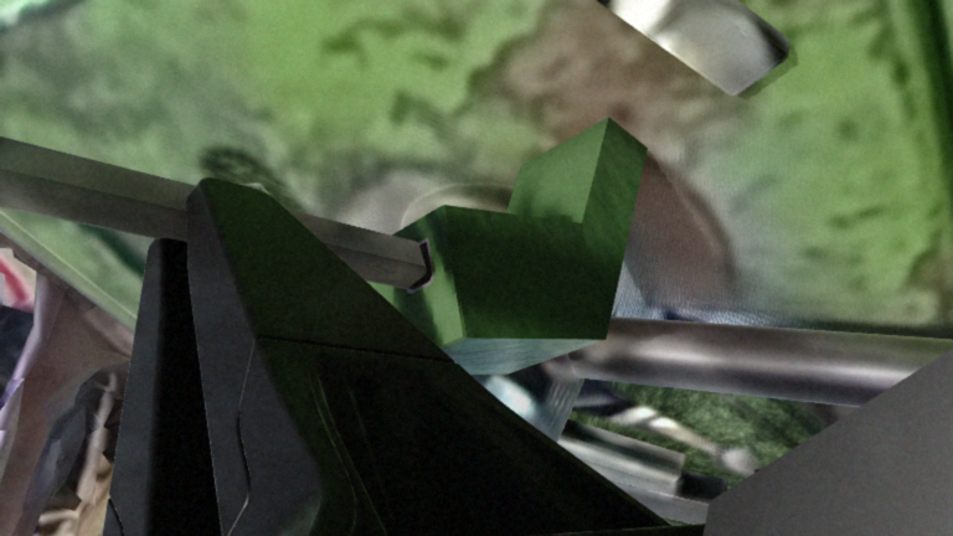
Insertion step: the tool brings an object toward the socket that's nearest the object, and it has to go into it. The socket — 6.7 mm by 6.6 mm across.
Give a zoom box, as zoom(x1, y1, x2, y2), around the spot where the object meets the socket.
zoom(280, 180, 490, 390)
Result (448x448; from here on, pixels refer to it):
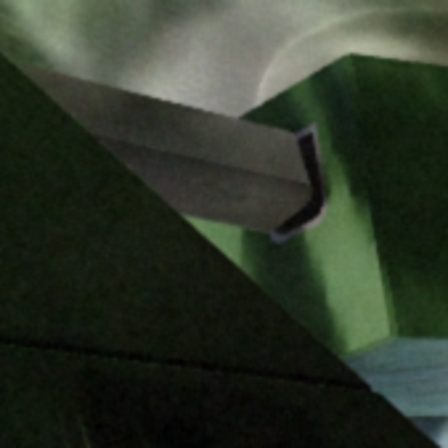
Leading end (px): (286, 187)
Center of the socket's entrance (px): (292, 186)
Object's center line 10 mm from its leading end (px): (186, 164)
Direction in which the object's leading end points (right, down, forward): [0.68, 0.16, 0.71]
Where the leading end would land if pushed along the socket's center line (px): (306, 189)
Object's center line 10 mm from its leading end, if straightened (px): (177, 179)
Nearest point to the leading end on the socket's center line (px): (272, 184)
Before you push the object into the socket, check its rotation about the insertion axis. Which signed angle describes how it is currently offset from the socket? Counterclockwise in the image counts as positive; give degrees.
+14°
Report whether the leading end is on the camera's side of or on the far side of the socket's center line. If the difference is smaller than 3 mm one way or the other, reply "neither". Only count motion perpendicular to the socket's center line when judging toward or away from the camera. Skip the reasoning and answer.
neither
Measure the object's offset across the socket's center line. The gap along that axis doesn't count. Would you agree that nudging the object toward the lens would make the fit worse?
Yes
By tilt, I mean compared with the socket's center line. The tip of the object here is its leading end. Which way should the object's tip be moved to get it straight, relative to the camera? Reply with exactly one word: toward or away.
toward
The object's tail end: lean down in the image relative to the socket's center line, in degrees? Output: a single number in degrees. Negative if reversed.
-6
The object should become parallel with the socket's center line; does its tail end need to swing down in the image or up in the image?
Down
